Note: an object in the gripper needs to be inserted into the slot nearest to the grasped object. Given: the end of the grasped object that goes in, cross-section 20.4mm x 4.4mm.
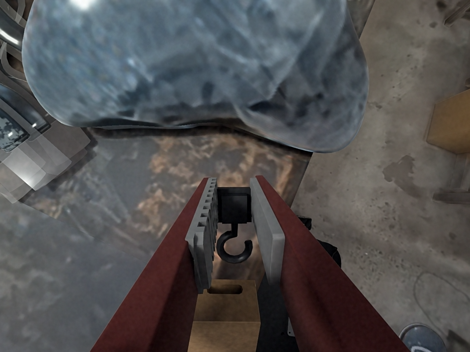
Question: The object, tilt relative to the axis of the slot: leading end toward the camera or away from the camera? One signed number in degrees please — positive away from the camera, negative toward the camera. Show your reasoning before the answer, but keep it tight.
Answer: If it were straight, the object would be seen about 38° from end-on
It's seen about 48° from end-on
Its back end leans 48 - 38 = 10° away from the camera, so its leading end points toward the camera
Answer: -10

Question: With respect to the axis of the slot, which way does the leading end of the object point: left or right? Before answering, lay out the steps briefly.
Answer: Leading end at (234, 263)
30 mm back along its center line: (234, 212)
If it were straight, that would be at (236, 218)
The difference has a component of 2.5 px left
At about 1.98 px/mm, that's 2.5 / 1.98 = 1.3 mm
Its back end leans asin(1.3 / 30) = 2° that way, so its leading end points right
Answer: right

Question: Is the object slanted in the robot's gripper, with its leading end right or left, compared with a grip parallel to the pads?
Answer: left

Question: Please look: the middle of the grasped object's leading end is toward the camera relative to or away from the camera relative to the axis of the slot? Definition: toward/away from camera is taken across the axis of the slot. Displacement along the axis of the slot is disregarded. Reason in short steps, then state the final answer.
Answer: Leading end at (234, 263), slot at (224, 289)
Gap along the axis ≈ 17.3 mm
Pushed straight in, it lands at (233, 283)
Its miss has a component of 5.5 px away from the camera
Scale that way ≈ 1.83 px/mm
Offset = 5.5 / 1.83 = 3.0 mm
Answer: away

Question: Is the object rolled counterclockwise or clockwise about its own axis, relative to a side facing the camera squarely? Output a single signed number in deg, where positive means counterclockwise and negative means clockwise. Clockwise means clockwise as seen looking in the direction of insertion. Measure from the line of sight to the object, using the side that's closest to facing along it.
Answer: 1
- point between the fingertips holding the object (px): (233, 193)
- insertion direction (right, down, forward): [-0.04, 0.94, 0.34]
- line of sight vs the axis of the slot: 31°
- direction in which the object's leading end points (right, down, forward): [0.00, 0.99, 0.17]
